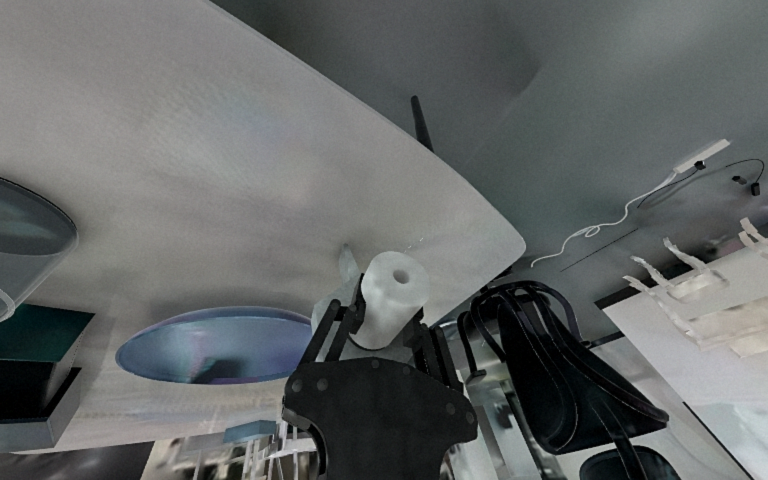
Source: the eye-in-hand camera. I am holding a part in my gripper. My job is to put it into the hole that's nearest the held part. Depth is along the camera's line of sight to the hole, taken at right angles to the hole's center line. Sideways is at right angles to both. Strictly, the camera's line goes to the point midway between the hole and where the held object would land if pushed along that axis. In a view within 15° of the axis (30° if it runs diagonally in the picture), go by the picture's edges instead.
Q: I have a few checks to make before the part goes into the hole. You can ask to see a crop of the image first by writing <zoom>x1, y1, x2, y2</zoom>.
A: <zoom>300, 240, 470, 410</zoom>
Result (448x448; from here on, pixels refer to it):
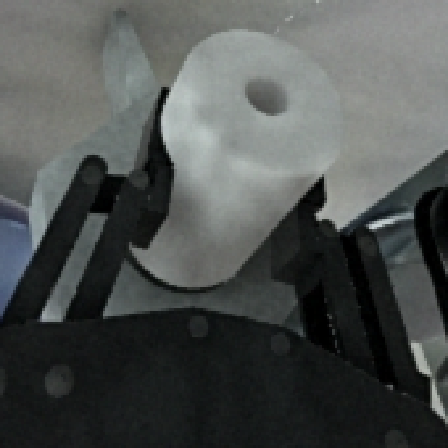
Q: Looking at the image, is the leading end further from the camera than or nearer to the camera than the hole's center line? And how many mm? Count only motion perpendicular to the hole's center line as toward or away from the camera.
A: nearer, 0.2 mm
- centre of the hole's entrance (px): (184, 217)
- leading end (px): (187, 217)
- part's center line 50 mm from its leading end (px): (249, 122)
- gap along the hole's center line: 1.1 mm
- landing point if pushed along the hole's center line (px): (186, 219)
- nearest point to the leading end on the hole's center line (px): (185, 216)
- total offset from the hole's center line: 0.6 mm
